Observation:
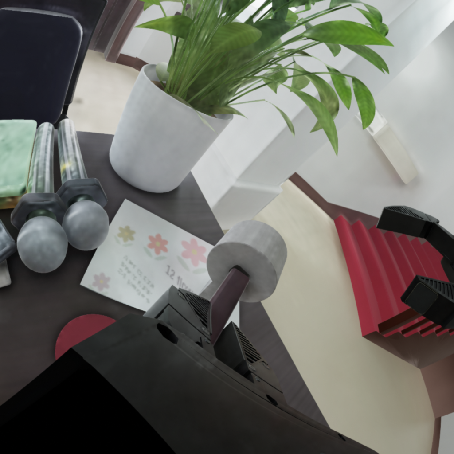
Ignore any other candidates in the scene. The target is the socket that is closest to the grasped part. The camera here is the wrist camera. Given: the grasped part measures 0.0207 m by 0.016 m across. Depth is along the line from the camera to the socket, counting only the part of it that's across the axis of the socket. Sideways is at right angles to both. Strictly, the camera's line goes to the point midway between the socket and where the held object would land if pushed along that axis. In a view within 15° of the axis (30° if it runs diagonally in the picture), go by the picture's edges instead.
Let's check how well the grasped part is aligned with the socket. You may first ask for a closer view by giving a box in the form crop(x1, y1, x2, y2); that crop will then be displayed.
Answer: crop(180, 240, 280, 340)
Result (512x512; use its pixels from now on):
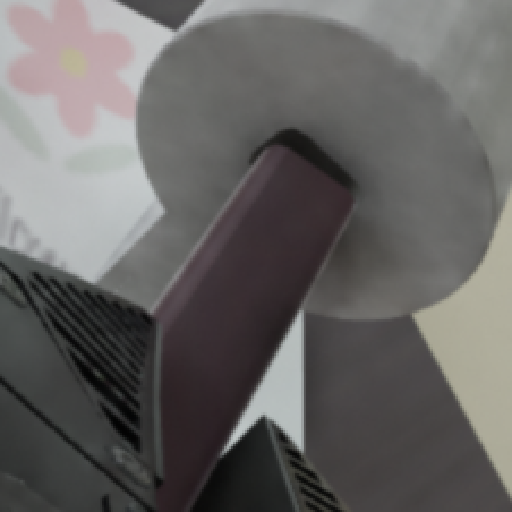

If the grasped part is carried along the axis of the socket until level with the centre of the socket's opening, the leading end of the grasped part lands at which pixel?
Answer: (308, 177)

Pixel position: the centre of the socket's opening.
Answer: (306, 179)

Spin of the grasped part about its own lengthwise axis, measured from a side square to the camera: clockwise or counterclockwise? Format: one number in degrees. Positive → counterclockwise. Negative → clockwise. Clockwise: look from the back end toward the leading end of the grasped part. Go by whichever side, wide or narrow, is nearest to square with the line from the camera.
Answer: -5.8

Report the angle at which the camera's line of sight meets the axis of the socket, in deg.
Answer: 44.2

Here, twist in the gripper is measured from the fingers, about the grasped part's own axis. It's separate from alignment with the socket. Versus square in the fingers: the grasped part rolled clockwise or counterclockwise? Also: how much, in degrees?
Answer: 9.5° counterclockwise

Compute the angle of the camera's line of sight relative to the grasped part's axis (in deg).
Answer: 38.1

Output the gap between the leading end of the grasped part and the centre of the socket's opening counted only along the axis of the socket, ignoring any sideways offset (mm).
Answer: 5.6

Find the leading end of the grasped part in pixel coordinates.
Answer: (297, 194)

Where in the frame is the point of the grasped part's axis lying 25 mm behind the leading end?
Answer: (252, 269)

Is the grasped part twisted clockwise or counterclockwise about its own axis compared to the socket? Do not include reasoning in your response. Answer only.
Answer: Counterclockwise

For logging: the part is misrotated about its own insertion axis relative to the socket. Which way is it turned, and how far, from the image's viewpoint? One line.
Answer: counterclockwise 11.2 degrees

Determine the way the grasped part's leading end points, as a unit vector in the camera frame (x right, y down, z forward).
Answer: [0.36, -0.34, 0.87]

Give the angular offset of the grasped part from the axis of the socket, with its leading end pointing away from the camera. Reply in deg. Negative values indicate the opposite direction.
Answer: 6.9

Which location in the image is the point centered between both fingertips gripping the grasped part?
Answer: (150, 436)
